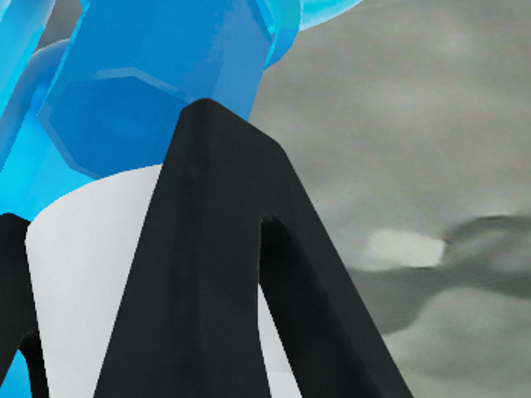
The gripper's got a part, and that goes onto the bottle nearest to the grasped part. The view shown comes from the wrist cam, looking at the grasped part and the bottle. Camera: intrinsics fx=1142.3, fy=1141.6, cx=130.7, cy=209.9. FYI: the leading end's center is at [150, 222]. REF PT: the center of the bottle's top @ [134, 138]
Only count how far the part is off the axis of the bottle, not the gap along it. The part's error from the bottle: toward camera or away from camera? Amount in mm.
Away from camera, 3.9 mm.
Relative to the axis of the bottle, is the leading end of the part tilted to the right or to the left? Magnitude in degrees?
28° left
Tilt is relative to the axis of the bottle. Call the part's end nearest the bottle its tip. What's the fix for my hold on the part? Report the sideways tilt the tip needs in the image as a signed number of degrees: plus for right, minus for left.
28°
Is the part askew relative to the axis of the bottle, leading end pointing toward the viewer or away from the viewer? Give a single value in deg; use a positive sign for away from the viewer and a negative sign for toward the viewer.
-6
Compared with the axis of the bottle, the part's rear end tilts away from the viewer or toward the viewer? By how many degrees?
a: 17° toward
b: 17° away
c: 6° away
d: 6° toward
c
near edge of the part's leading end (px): [181, 162]
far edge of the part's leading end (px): [125, 271]
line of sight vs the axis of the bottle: 53°
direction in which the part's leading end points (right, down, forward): [-0.18, -0.90, 0.41]
